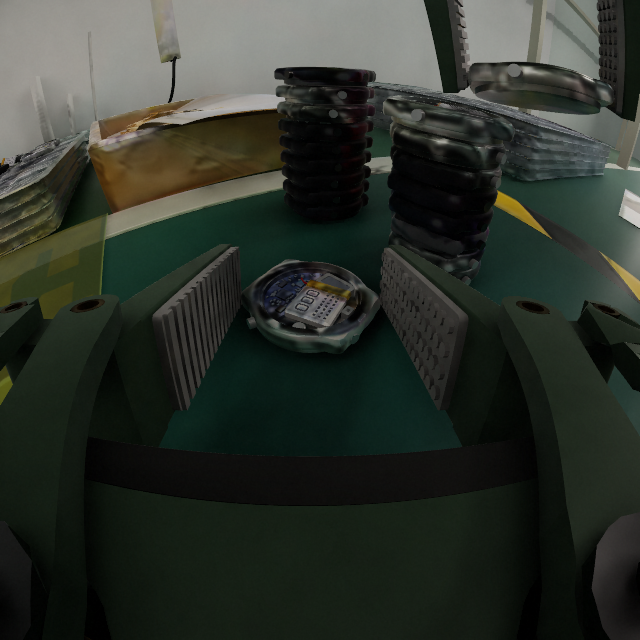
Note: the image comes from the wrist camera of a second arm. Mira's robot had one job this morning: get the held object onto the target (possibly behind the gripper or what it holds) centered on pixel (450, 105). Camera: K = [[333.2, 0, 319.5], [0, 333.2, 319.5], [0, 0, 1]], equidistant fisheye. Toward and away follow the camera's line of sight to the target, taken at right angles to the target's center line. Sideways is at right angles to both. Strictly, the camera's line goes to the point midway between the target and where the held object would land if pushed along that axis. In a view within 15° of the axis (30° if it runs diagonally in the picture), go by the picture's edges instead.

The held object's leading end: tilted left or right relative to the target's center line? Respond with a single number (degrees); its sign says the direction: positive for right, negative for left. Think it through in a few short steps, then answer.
Leading end at (537, 103)
10 mm back along its center line: (537, 75)
If it were straight, that would be at (543, 76)
The difference has a component of 5.5 px left
At about 3.03 px/mm, that's 5.5 / 3.03 = 1.8 mm
Its top leans asin(1.8 / 10) = 10° that way, so its leading end points right
Answer: 10

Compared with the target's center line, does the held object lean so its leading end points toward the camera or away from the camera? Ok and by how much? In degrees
toward, 9°

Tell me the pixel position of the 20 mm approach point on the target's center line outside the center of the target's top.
(457, 54)

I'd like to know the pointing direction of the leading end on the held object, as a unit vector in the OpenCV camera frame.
[0.07, 0.86, 0.51]

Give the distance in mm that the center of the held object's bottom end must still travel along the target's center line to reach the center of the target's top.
9.4 mm

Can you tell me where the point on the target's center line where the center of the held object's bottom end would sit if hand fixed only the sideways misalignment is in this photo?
(454, 81)

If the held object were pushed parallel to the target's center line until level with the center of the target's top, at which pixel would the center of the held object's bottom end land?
(532, 129)
